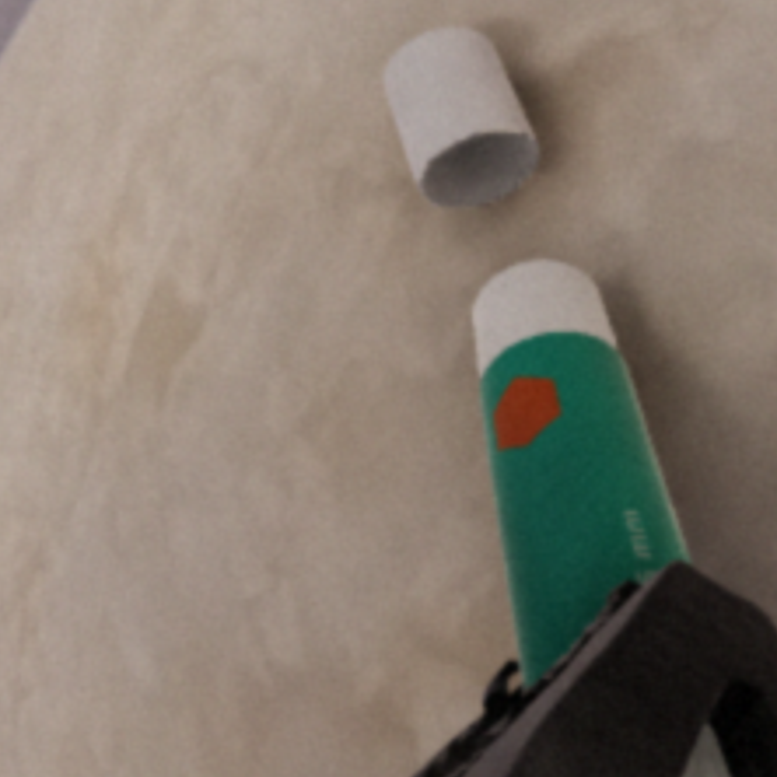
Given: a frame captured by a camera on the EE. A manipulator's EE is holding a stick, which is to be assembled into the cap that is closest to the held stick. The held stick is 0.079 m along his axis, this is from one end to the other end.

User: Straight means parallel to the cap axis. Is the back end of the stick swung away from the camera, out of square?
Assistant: No

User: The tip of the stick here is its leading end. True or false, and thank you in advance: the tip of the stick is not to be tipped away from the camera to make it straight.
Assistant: True

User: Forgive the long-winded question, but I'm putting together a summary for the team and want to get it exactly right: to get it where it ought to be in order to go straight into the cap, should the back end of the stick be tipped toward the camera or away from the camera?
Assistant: Away

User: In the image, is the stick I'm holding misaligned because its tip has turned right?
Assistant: Yes

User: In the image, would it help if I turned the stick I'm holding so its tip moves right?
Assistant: No

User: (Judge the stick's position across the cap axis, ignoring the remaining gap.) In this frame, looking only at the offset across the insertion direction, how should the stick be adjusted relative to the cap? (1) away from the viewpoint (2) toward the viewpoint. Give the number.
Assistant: 2

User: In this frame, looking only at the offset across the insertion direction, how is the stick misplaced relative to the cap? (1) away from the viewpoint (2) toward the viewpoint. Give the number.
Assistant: 1

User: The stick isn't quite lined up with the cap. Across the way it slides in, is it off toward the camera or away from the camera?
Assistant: away
